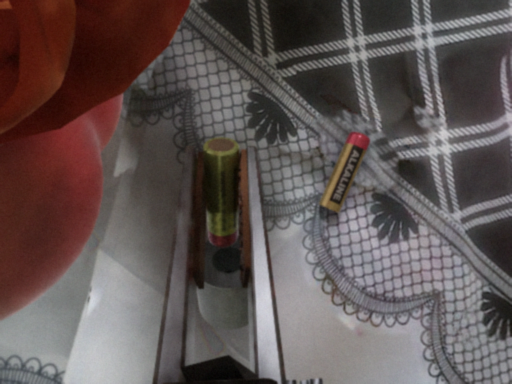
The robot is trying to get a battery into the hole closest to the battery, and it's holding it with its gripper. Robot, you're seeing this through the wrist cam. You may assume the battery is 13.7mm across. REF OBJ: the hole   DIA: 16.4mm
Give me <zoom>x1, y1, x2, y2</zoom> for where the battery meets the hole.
<zoom>150, 180, 300, 330</zoom>
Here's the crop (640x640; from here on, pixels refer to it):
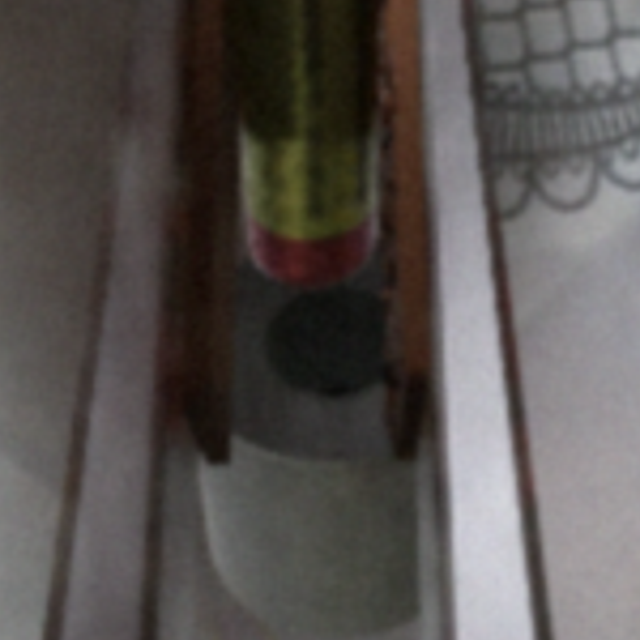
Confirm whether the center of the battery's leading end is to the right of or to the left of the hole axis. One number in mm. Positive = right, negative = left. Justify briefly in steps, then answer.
Leading end at x=312, y=257, hole at x=335, y=339
Gap along the axis ≈ 14.7 mm
Pushed straight in, it lands at x=317, y=347
Its miss has a component of 18.0 px left
Scale that way ≈ 8.71 px/mm
Offset = 18.0 / 8.71 = 2.1 mm
Final answer: -2.1
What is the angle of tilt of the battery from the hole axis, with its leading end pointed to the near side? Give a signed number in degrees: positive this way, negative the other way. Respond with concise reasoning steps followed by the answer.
Leading end at x=312, y=257
30 mm back along its center line: x=307, y=34
If it were straight, that would be at x=300, y=38
The difference has a component of 4.4 px to the far side
At about 6.25 px/mm, that's 4.4 / 6.25 = 0.7 mm
Its rear end leans asin(0.7 / 30) = 1° that way, so its leading end points to the near side
Final answer: 1
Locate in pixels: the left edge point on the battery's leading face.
x=257, y=260
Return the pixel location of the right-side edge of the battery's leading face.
x=367, y=255
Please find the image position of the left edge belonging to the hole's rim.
x=263, y=344
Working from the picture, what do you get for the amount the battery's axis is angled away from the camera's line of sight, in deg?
46 degrees
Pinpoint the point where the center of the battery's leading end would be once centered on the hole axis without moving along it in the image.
x=331, y=249
